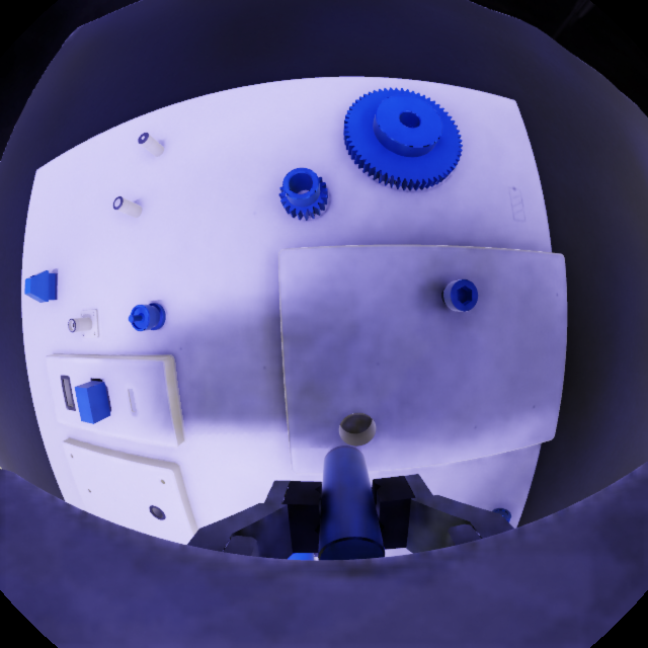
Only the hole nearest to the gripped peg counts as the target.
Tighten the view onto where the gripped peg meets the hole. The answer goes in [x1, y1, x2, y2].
[250, 380, 480, 610]
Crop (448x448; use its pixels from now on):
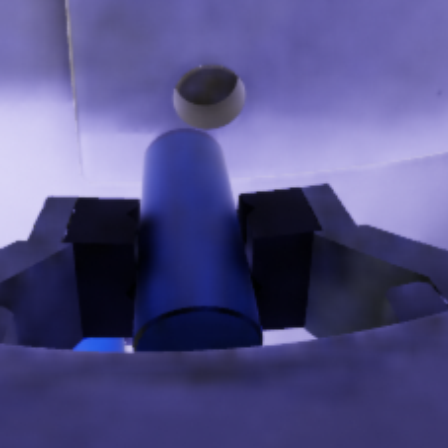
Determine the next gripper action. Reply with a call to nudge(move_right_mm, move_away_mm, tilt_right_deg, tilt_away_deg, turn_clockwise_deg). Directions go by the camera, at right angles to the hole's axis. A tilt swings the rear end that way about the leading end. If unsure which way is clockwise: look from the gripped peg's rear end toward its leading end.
nudge(7.0, -3.2, 0, 0, 0)
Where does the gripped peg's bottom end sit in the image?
(184, 162)
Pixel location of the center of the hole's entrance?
(209, 98)
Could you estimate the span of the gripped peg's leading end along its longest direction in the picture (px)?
82
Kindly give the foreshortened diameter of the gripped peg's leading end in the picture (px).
67
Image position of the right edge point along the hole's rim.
(245, 93)
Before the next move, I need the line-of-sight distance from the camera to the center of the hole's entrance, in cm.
13.4 cm
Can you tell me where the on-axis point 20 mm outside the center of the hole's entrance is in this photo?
(216, 138)
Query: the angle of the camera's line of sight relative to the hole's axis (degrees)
25.0
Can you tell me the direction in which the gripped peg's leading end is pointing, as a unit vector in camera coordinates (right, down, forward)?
[0.03, -0.05, 1.00]
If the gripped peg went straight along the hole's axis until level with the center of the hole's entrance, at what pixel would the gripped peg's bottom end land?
(181, 113)
